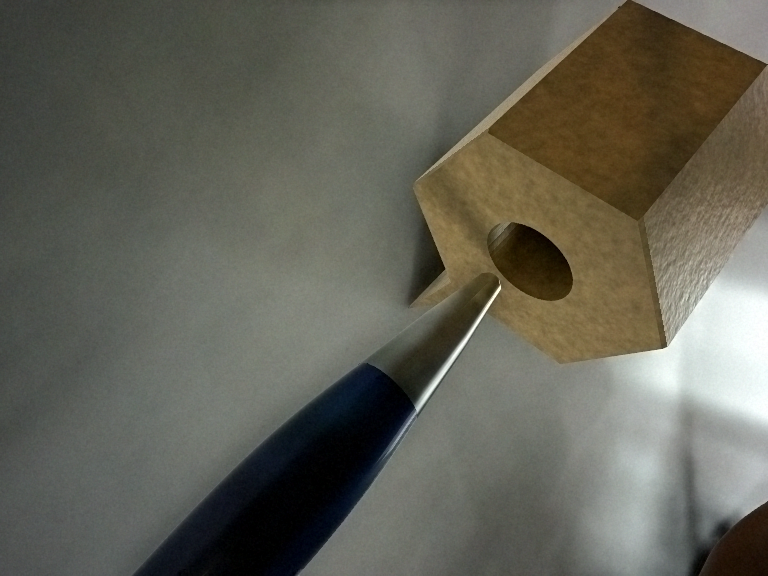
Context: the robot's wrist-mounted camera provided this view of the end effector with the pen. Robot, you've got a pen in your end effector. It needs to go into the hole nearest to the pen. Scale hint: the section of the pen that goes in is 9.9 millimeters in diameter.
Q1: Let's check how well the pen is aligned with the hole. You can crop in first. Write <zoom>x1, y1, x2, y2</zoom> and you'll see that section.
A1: <zoom>250, 160, 610, 520</zoom>
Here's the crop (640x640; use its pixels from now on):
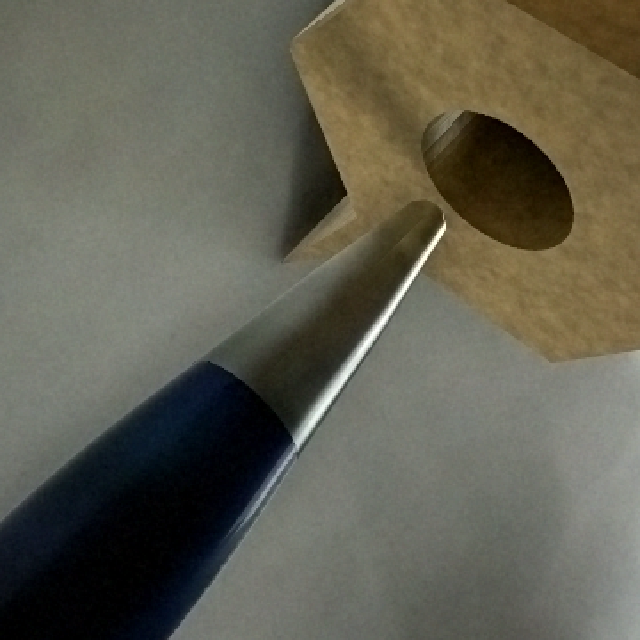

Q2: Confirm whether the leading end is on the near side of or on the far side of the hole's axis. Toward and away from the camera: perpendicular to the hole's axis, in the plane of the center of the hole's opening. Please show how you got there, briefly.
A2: Leading end at (432, 213), hole at (494, 182)
Gap along the axis ≈ 2.3 mm
Pushed straight in, it lands at (452, 191)
Its miss has a component of 35.3 px to the far side
Scale that way ≈ 8.8 px/mm
Offset = 35.3 / 8.8 = 4.0 mm
=> Far side

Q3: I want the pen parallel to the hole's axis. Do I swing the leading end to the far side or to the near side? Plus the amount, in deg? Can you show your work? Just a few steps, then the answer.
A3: If it were straight, the pen would be seen about 58° from end-on
It's seen about 59° from end-on
Its rear end leans 59 - 58 = 1° to the far side, so its leading end points to the near side
=> Far side, 1 degree

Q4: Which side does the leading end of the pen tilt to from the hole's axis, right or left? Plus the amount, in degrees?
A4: Right, 1 degree

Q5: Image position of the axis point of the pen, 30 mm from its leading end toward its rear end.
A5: (107, 547)

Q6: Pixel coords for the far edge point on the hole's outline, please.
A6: (461, 217)

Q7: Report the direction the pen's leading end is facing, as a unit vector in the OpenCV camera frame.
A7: [0.67, -0.62, 0.41]

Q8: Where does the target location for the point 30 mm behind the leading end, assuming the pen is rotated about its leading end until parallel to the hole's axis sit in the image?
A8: (118, 555)
